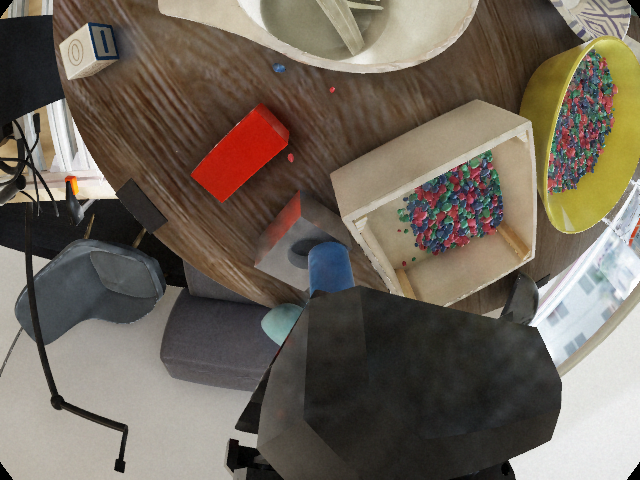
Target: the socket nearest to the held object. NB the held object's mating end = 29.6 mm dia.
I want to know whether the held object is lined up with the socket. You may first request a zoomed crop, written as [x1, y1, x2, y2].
[260, 190, 400, 330]
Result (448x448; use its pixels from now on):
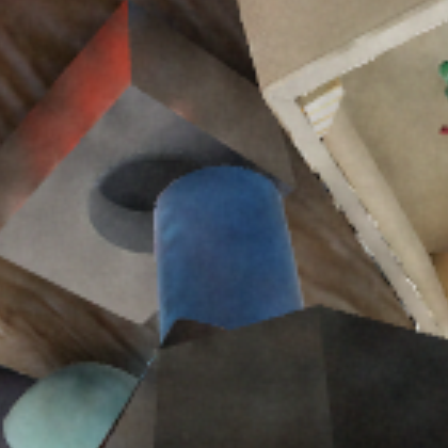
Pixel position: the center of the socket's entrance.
(154, 205)
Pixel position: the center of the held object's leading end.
(218, 212)
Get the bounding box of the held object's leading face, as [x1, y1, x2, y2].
[153, 164, 282, 255]
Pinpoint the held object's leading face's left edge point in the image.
(153, 219)
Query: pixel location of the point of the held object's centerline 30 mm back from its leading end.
(232, 316)
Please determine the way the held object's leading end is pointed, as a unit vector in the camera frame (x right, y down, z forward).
[-0.07, -0.66, 0.75]
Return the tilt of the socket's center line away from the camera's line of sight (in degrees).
41.1°
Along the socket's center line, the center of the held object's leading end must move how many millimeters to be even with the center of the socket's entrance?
1.1 mm
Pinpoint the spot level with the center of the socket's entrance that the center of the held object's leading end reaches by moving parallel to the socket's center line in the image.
(217, 209)
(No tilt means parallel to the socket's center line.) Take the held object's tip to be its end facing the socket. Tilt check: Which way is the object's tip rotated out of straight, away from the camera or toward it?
The tip is rotated 3.4° toward the camera.
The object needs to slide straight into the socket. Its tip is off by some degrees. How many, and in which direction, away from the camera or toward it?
3.4 degrees, toward the camera.
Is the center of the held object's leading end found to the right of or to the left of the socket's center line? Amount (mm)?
right, 14.0 mm
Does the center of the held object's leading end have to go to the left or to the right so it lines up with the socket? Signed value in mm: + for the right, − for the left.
-14.0
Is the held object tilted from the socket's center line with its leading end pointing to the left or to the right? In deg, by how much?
right, 0.6°
